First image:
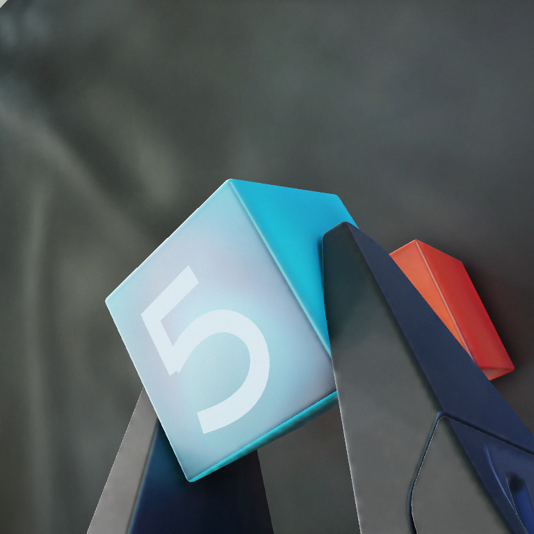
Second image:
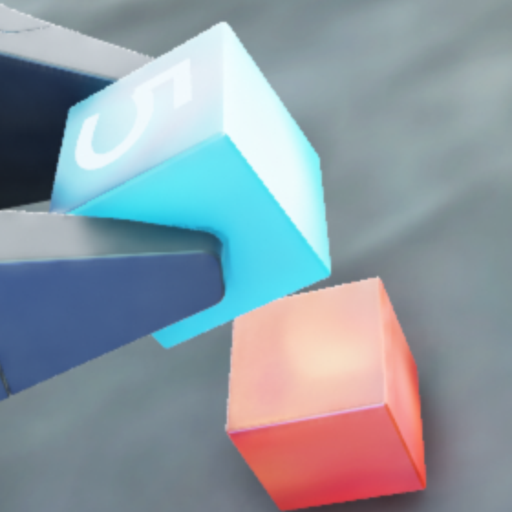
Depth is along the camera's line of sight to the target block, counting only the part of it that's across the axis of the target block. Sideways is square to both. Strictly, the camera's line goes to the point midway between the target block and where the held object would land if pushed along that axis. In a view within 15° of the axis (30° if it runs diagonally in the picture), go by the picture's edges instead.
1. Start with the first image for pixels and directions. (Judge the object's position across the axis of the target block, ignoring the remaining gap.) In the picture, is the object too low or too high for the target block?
It's too high in the picture.
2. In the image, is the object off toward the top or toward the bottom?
Top
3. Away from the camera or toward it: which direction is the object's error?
Toward the camera.
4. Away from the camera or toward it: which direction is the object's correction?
Away from the camera.
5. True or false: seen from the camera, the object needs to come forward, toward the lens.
False
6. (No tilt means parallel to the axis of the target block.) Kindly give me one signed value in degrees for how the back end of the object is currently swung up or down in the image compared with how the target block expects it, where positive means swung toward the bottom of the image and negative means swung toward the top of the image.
+11°
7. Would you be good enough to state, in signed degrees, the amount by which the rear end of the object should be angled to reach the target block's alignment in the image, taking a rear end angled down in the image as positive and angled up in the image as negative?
-11°
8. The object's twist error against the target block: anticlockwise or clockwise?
The twist error is anticlockwise.
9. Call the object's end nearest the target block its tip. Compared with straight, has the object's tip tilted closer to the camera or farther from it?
Farther from the camera.
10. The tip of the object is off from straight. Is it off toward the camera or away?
away
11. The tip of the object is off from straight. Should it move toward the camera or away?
toward
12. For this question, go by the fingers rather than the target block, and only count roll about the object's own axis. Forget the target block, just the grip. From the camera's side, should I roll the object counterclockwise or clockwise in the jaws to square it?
clockwise
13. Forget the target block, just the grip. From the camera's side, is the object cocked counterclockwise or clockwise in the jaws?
counterclockwise
